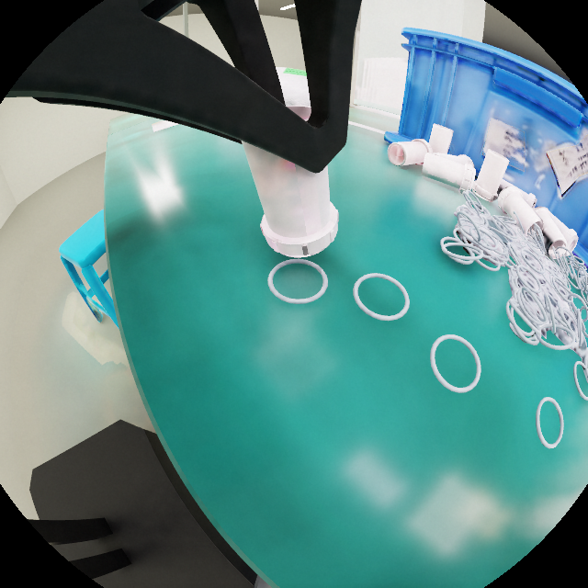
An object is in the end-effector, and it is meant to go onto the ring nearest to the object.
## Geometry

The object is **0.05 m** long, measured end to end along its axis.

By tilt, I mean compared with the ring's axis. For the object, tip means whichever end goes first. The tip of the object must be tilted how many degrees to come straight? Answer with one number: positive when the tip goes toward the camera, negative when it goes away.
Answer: +9°
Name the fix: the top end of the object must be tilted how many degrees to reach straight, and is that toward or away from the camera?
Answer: 9 degrees away from the camera
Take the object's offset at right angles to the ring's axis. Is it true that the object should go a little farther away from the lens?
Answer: No
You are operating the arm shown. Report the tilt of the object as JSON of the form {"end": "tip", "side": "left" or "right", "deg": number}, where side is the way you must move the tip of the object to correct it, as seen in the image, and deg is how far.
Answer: {"end": "tip", "side": "left", "deg": 9}
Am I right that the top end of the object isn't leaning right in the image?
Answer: Yes
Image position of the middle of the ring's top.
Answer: [298, 278]
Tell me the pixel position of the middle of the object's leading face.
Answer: [302, 234]
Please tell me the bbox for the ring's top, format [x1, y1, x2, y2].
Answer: [267, 258, 327, 302]
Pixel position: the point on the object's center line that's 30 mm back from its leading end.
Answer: [290, 172]
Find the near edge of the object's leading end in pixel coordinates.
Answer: [301, 258]
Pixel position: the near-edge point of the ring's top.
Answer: [296, 302]
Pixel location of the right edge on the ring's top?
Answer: [328, 280]
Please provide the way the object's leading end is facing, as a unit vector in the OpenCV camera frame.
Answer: [0.15, 0.51, 0.85]
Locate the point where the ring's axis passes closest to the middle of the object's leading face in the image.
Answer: [299, 258]
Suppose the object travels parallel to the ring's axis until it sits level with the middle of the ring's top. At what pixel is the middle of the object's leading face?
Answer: [301, 253]
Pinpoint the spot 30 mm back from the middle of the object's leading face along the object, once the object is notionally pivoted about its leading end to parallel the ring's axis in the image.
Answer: [305, 166]
